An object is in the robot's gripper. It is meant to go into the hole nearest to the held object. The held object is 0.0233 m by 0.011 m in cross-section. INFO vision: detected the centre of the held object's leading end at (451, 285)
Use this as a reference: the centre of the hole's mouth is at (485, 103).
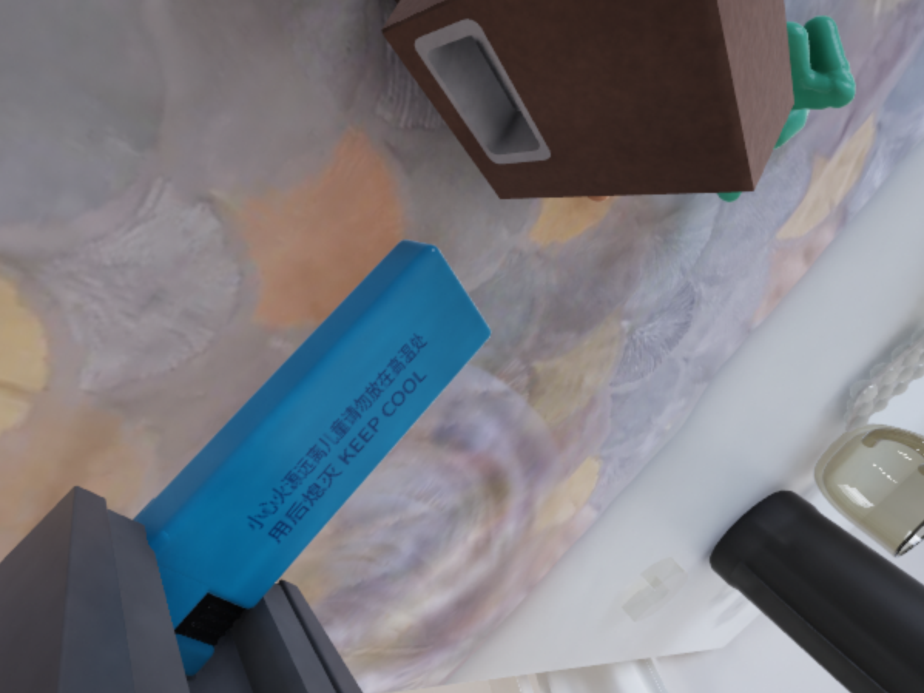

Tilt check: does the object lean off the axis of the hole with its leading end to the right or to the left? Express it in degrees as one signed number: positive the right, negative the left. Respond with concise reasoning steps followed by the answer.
Leading end at (451, 285)
50 mm back along its center line: (258, 496)
If it were straight, that would be at (314, 535)
The difference has a component of 67.5 px to the left
At about 5.95 px/mm, that's 67.5 / 5.95 = 11.3 mm
Its back end leans asin(11.3 / 50) = 13° that way, so its leading end points to the right
Final answer: 13
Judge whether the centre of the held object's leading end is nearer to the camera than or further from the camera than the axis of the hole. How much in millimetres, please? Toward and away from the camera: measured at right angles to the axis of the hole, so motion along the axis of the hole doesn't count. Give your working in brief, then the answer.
Leading end at (451, 285), hole at (485, 103)
Gap along the axis ≈ 31.1 mm
Pushed straight in, it lands at (525, 149)
Its miss has a component of 19.5 px further from the camera
Scale that way ≈ 3.56 px/mm
Offset = 19.5 / 3.56 = 5.5 mm
Final answer: 5.5 mm further
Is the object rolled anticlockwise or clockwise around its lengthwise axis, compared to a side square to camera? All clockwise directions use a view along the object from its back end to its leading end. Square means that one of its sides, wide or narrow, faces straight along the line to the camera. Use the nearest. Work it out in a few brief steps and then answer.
Across its leading end, its midline runs from (419, 237) to (478, 326)
Square to the camera, that would run from (404, 242) to (497, 328)
So it's rolled about 35° clockwise
Final answer: Clockwise
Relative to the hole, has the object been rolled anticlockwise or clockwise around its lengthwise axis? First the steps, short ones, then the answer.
Across its leading end, its midline runs from (419, 237) to (478, 326)
Matched to the hole, that would run from (420, 238) to (476, 326)
So it's rolled about 3° anticlockwise
Final answer: Anticlockwise
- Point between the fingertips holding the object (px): (159, 610)
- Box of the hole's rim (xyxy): [423, 32, 543, 155]
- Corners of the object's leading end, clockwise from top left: (401, 234), (437, 241), (497, 334), (461, 320)
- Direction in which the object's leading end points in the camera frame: [0.66, -0.73, 0.16]
